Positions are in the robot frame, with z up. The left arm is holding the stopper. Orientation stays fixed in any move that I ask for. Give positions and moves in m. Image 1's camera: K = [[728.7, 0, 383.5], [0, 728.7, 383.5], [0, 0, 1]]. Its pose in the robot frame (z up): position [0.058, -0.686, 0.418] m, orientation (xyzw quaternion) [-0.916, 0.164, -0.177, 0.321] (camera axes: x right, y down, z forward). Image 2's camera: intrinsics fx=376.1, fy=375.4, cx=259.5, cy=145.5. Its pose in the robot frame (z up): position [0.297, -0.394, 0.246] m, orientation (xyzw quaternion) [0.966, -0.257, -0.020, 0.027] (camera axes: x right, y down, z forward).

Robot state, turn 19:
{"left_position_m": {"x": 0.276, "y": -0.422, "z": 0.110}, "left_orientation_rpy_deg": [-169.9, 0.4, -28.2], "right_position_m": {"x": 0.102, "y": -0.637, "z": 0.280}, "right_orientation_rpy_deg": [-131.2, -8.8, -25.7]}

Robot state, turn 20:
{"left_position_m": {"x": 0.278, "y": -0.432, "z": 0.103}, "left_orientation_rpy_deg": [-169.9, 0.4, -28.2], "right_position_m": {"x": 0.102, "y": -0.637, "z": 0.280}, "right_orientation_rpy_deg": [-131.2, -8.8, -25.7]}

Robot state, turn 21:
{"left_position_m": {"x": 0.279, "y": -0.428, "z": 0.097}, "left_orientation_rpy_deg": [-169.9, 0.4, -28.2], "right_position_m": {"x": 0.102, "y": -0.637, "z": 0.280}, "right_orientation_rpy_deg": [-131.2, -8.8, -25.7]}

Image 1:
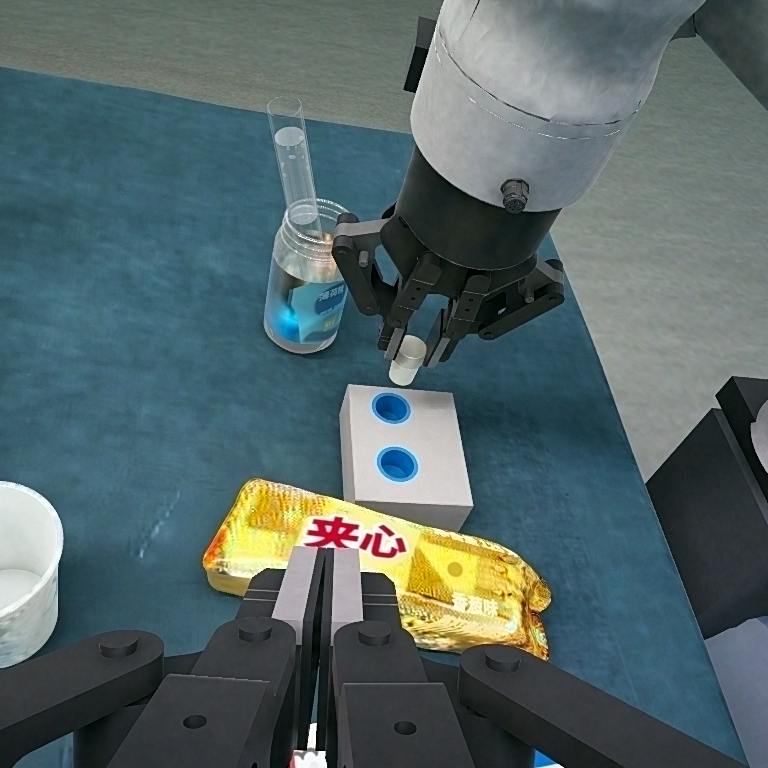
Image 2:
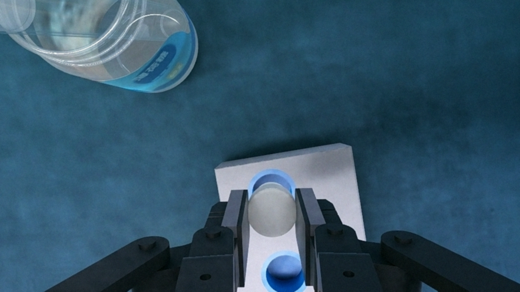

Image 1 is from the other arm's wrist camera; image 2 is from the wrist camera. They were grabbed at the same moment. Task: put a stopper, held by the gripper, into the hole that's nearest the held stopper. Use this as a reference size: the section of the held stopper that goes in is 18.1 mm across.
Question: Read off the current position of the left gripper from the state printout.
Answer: {"x": 0.279, "y": -0.428, "z": 0.097}
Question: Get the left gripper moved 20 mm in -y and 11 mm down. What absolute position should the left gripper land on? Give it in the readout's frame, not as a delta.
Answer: {"x": 0.279, "y": -0.448, "z": 0.086}
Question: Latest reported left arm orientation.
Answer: [-169.9, 0.4, -28.2]
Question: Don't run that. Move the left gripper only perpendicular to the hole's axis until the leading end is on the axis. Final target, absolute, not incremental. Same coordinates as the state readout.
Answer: {"x": 0.278, "y": -0.431, "z": 0.097}
